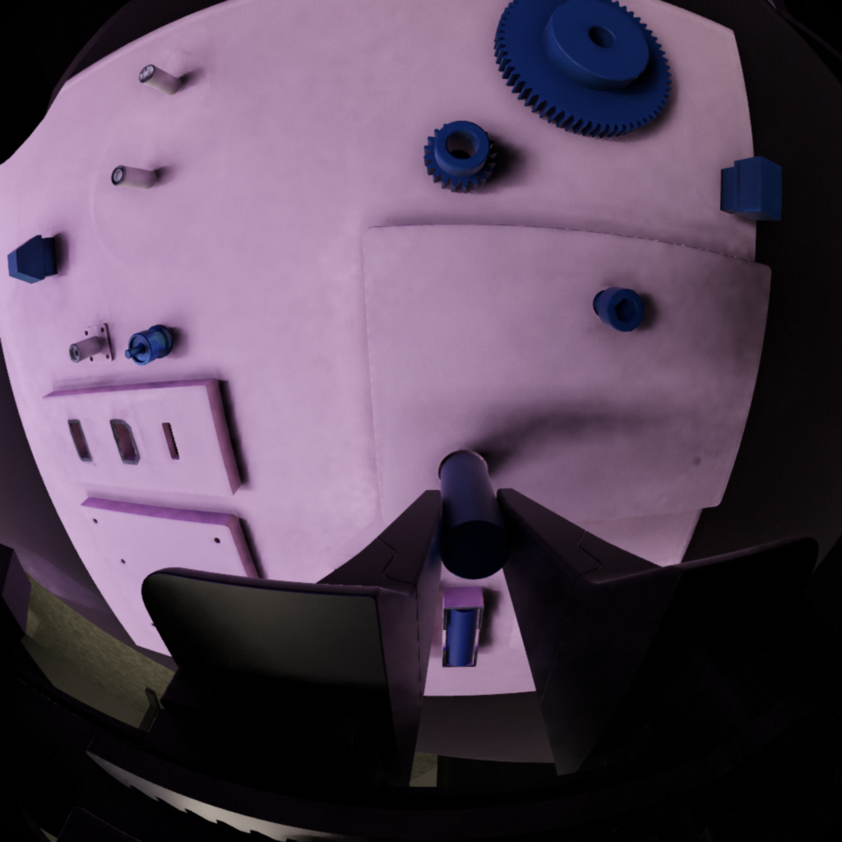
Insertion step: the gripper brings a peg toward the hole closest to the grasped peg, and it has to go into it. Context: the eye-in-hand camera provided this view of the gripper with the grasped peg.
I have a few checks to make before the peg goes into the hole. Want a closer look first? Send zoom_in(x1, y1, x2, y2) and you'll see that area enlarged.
zoom_in(360, 430, 570, 640)
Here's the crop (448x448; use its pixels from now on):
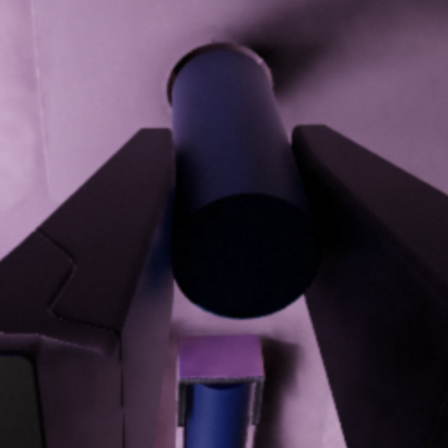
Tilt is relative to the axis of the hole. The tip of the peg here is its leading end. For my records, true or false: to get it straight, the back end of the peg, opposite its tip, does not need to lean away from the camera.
False
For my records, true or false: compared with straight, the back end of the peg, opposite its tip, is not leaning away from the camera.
True
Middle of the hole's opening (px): (220, 90)
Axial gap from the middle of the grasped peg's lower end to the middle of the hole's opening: 4 mm
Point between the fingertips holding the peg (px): (219, 165)
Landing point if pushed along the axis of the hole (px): (220, 81)
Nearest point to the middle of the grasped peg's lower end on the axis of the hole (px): (221, 104)
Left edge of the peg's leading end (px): (172, 101)
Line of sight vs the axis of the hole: 31 deg
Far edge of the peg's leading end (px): (226, 141)
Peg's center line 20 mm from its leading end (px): (229, 147)
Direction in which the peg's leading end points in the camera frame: [0.05, -0.22, 0.97]
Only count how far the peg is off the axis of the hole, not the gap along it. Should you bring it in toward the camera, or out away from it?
Out away from it
